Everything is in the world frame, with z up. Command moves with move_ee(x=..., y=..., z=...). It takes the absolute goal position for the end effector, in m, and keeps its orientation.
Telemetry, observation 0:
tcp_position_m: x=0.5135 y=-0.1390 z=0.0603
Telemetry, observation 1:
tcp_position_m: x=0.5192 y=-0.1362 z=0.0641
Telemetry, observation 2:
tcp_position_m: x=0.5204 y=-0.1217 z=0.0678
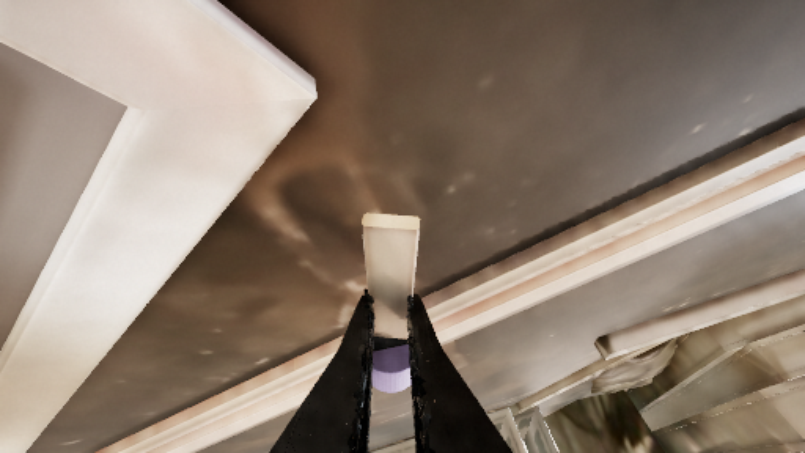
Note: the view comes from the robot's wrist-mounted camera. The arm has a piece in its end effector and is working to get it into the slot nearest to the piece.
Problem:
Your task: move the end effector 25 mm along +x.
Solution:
move_ee(x=0.5454, y=-0.1217, z=0.0678)
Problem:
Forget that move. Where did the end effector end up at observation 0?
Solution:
x=0.5135 y=-0.1390 z=0.0603
